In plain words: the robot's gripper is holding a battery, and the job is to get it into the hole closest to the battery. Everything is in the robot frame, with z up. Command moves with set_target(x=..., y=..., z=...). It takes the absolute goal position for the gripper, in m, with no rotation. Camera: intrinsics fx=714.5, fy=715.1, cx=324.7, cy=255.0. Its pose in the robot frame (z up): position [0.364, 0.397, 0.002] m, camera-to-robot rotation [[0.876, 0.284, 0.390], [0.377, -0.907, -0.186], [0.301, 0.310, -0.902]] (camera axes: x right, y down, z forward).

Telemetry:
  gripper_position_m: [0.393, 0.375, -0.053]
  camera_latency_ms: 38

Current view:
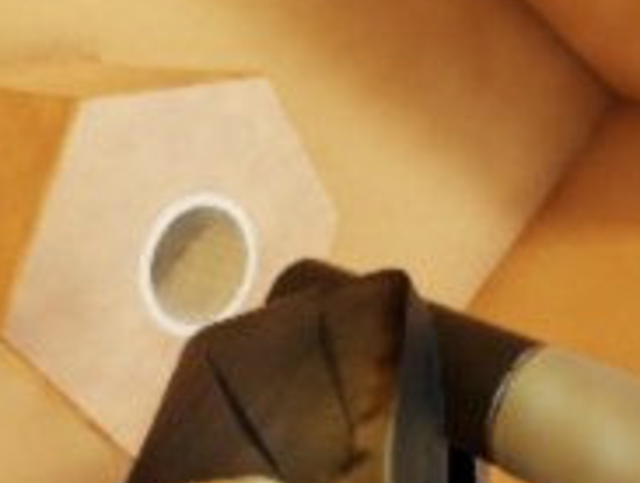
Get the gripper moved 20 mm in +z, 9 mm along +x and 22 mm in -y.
set_target(x=0.402, y=0.353, z=-0.033)
